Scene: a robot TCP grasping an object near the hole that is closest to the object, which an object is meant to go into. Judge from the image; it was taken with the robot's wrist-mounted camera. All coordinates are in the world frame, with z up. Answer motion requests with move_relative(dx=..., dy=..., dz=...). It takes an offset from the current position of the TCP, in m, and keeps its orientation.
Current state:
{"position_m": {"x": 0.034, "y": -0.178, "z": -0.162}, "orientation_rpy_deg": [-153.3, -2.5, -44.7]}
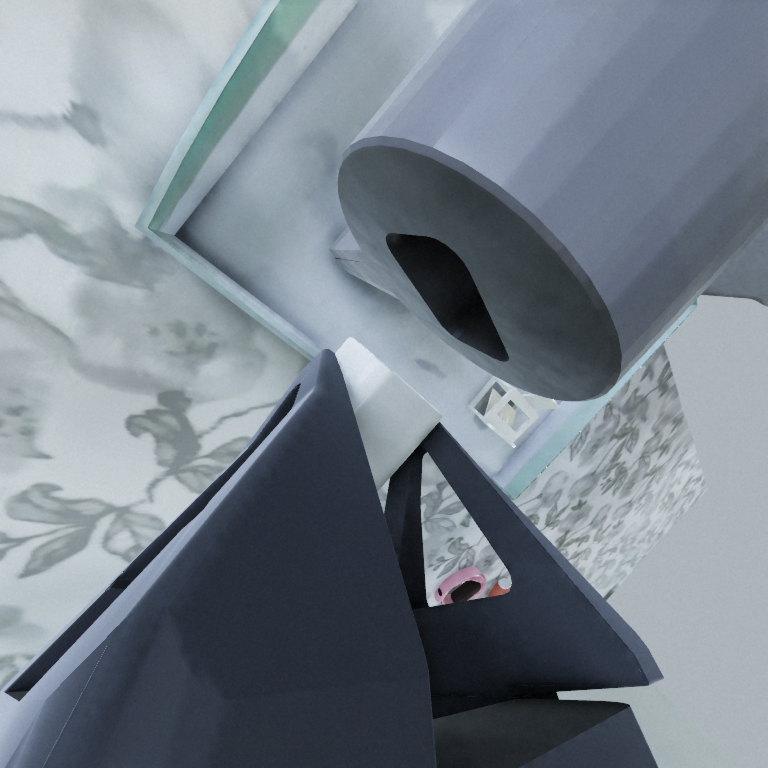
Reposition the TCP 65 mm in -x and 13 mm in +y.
move_relative(dx=-0.065, dy=0.013, dz=0.000)
